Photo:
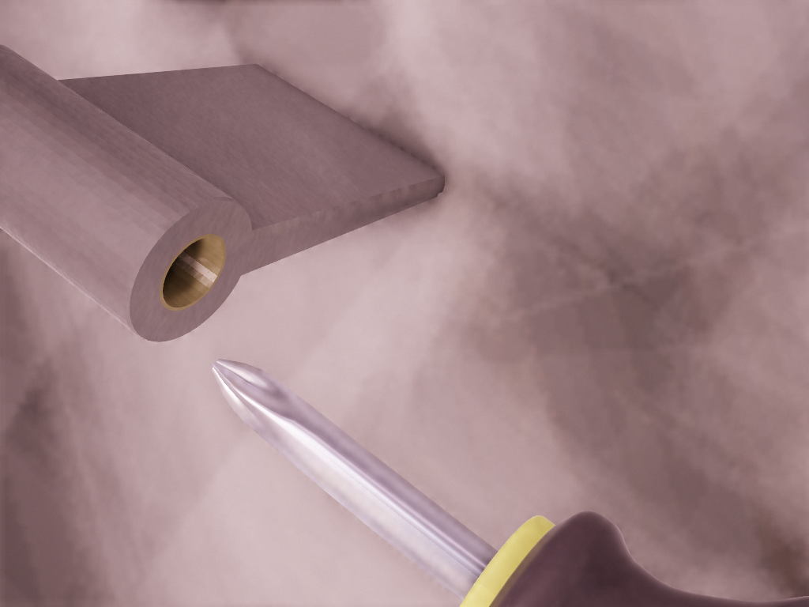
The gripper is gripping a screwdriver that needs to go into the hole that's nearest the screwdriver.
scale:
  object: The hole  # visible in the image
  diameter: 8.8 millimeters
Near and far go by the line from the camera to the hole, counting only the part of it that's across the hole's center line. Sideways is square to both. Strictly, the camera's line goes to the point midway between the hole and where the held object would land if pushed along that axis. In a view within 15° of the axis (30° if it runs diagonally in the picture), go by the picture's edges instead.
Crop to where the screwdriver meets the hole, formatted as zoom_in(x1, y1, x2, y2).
zoom_in(50, 180, 390, 520)
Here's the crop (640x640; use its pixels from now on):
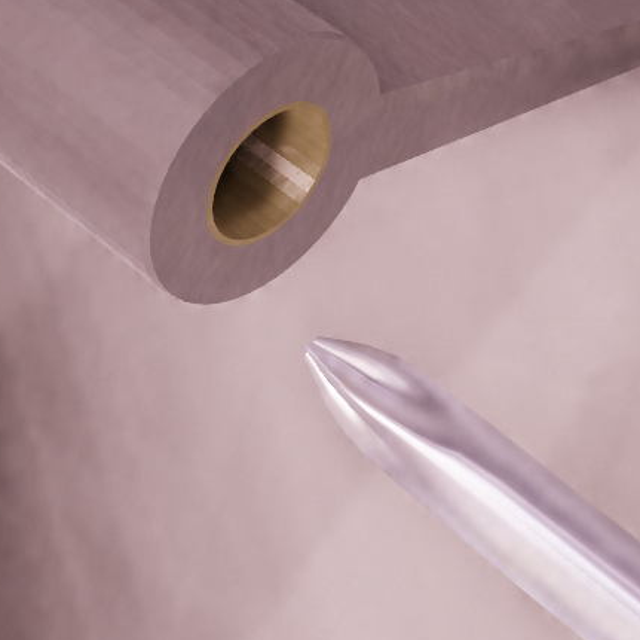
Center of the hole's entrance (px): (271, 174)

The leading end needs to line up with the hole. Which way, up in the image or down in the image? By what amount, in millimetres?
Up, 7 mm

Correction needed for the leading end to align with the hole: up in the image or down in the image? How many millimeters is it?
Up, 7 mm
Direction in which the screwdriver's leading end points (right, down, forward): [-0.76, -0.53, 0.37]
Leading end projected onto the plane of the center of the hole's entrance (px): (253, 302)

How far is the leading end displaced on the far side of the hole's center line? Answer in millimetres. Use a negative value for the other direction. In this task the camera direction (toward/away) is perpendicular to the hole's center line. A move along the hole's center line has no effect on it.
7
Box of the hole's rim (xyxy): [212, 107, 326, 239]
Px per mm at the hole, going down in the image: 17.4

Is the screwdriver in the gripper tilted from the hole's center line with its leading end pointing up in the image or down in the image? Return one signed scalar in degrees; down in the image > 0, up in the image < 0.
-1
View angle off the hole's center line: 57°
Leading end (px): (312, 347)
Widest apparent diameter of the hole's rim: 154 px
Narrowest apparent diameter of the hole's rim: 83 px
